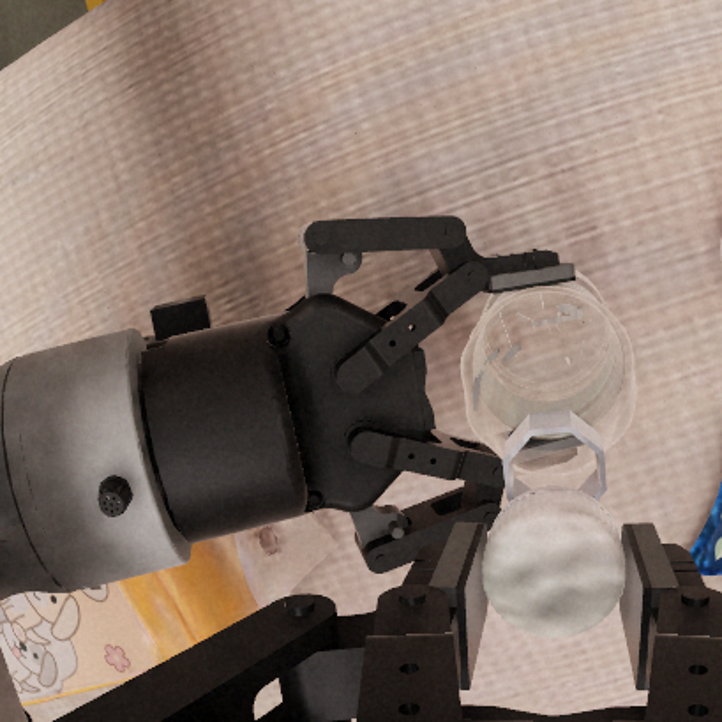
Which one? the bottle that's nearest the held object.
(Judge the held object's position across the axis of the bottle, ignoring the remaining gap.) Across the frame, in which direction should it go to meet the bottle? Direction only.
right
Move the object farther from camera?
No
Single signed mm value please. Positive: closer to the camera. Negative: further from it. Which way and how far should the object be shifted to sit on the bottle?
15
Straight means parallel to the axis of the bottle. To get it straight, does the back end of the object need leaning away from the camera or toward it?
Away from the camera
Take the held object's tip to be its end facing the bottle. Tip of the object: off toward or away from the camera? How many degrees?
Away, 7.0°
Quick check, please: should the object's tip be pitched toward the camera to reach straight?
Yes
